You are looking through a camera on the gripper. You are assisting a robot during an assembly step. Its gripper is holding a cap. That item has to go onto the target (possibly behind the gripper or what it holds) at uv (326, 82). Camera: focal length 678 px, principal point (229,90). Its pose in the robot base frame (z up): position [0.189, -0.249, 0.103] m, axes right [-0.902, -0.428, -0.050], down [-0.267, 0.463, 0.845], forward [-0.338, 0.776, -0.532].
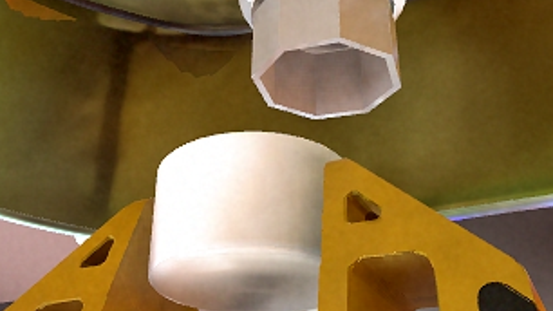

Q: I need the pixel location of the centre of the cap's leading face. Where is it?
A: (253,178)
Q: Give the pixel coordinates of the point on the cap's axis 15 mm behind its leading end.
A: (253,259)
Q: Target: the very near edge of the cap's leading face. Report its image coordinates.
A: (248,129)
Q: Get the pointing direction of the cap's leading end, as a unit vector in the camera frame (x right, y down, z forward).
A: [0.02, -0.83, 0.55]
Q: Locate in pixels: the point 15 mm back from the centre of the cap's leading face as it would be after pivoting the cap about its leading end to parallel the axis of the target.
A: (251,260)
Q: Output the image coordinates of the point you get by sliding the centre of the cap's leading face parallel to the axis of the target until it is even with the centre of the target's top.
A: (257,79)
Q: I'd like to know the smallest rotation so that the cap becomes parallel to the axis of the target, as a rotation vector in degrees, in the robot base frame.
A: [-2, 1, 0]
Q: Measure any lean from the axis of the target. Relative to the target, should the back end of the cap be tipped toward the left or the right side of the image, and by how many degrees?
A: Toward the left side, 1.6 degrees
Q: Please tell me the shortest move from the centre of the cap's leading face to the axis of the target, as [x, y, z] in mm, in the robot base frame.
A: [-12.2, -6.0, 0.0]
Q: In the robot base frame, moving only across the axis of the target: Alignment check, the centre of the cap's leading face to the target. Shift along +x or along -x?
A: -x
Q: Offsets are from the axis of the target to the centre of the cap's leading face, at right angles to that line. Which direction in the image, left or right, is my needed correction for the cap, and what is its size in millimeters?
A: Right, 13.6 mm
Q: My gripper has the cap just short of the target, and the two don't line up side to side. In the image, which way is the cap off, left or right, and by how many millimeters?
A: Left, 13.6 mm
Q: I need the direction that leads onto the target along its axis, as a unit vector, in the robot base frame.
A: [0.00, 0.00, -1.00]
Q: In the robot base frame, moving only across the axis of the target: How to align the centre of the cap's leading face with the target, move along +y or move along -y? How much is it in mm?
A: -y, 6.0 mm
